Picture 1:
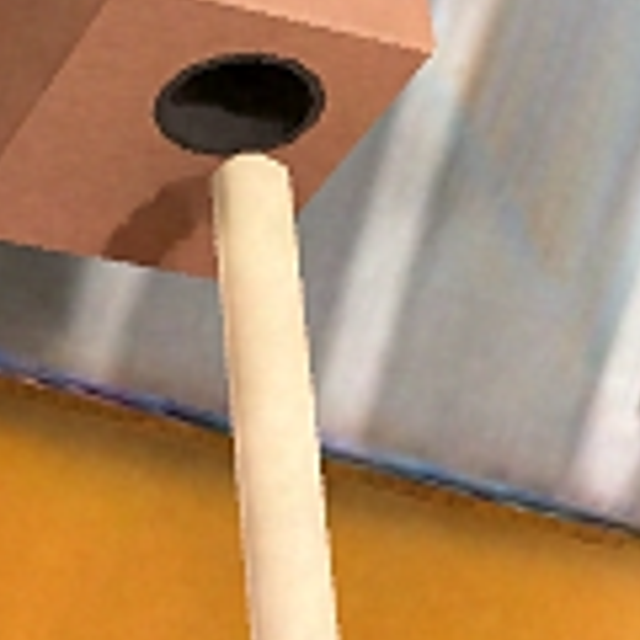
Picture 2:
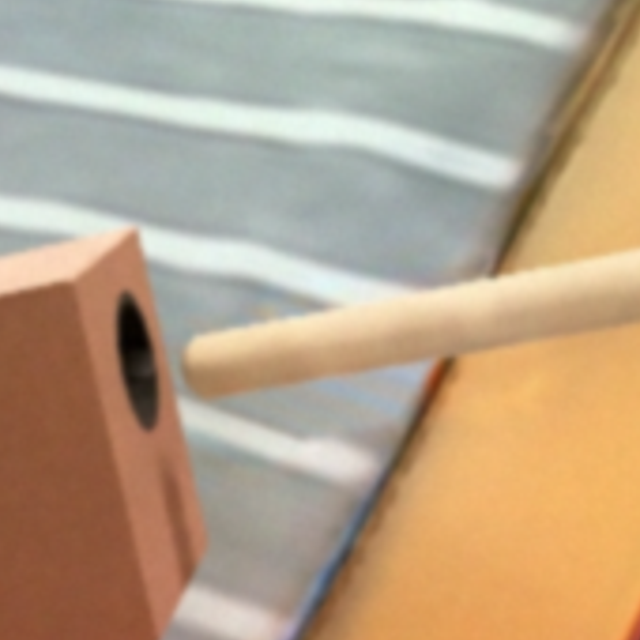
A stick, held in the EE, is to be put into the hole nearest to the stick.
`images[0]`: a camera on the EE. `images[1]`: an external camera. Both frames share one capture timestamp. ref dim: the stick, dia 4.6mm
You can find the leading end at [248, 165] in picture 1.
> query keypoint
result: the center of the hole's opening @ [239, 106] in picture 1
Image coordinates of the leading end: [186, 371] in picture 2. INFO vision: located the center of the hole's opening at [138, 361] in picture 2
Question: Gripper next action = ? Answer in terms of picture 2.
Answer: It's lined up and straight, so guide it straight in.
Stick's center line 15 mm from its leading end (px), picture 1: [269, 380]
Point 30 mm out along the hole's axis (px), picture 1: [293, 554]
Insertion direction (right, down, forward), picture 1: [-0.13, -0.83, 0.54]
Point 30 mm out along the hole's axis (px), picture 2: [599, 270]
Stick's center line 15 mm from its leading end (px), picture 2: [404, 330]
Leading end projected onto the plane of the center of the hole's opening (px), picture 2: [146, 378]
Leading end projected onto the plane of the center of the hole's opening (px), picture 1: [244, 125]
